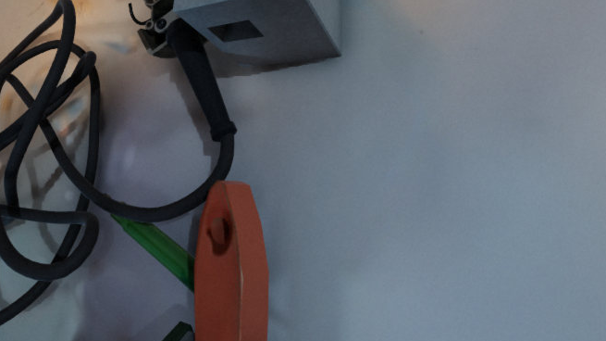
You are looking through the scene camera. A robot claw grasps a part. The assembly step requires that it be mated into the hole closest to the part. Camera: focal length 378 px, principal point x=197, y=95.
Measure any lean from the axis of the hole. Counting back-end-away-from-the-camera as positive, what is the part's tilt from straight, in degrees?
4 degrees
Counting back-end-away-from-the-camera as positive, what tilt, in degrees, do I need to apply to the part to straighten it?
-4 degrees
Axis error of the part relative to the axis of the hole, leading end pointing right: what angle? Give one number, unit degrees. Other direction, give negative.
-2
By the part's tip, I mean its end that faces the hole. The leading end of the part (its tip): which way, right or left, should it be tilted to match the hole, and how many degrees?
Right, 2°
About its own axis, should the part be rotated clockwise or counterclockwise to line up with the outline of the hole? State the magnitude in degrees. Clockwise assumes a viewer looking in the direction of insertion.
Clockwise, 12°
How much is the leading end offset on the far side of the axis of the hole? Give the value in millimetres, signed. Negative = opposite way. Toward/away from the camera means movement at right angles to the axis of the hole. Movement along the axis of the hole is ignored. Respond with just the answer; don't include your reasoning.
-2.3
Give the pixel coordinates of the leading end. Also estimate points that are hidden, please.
x=232, y=180
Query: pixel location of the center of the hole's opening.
x=235, y=32
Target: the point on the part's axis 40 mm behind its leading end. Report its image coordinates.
x=226, y=312
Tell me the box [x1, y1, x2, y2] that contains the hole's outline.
[206, 19, 264, 42]
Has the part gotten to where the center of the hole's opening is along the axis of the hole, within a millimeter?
No
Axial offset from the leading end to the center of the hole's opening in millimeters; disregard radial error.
55.2 mm
